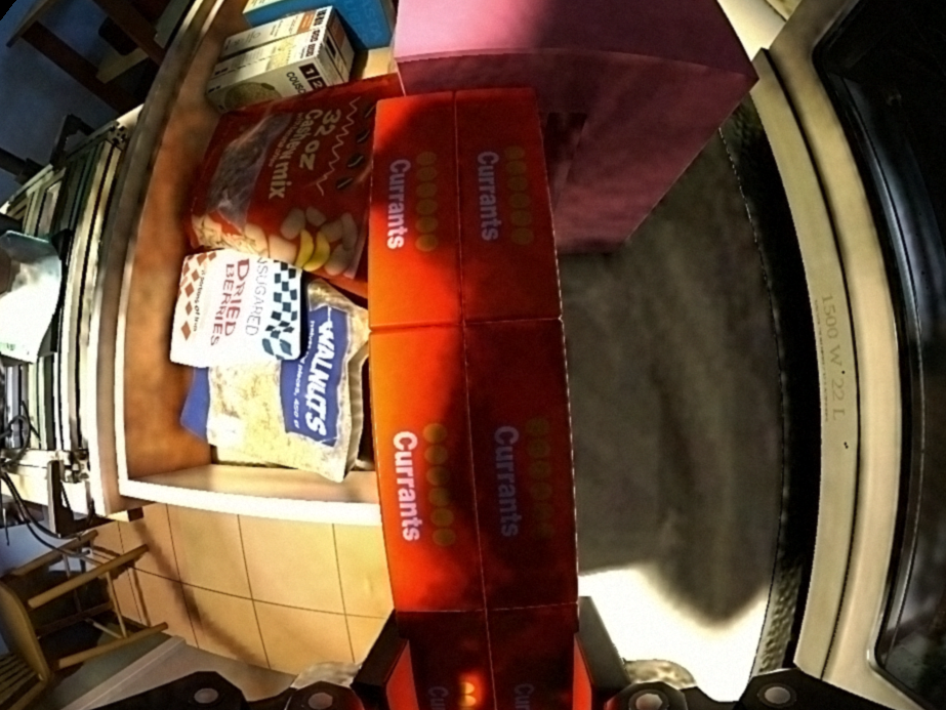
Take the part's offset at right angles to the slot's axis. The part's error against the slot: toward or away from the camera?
Toward

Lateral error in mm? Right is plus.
-14 mm
